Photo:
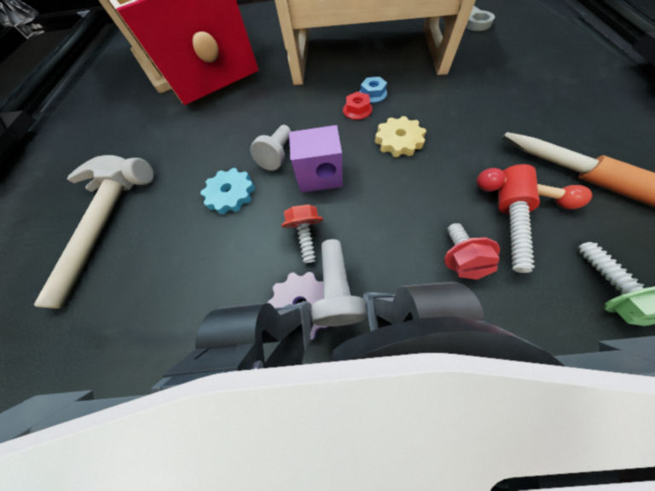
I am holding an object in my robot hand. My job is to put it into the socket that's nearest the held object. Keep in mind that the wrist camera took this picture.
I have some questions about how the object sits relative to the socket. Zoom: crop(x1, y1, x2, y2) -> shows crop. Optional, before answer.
crop(180, 150, 430, 400)
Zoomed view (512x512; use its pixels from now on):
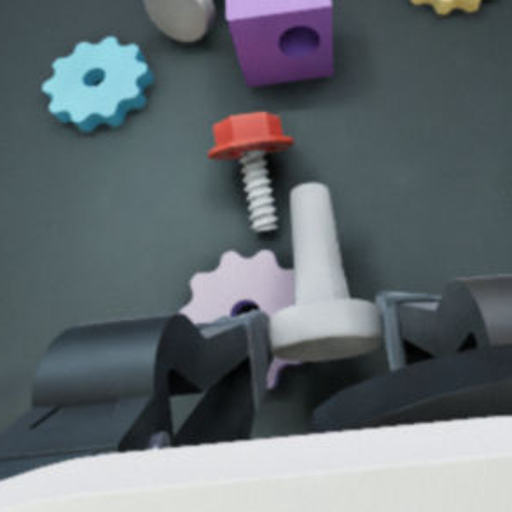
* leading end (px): (309, 193)
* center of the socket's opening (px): (299, 42)
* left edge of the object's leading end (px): (289, 195)
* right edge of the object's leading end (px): (329, 190)
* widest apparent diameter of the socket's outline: 42 px
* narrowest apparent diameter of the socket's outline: 31 px
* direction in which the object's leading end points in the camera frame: [-0.09, -0.85, 0.52]
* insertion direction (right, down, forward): [-0.10, -0.90, 0.42]
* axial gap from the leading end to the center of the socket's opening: 76.1 mm
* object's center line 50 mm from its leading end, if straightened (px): (327, 336)
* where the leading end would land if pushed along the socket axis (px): (290, 36)

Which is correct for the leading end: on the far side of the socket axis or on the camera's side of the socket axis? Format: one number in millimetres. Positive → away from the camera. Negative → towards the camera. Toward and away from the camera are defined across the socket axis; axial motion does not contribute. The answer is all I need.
-4.3

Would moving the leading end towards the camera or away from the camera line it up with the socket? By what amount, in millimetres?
away, 4.3 mm

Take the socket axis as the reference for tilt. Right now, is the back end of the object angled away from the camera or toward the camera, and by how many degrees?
Toward the camera, 7 degrees

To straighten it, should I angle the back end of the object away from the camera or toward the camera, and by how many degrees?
Away from the camera, 7 degrees
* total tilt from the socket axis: 7°
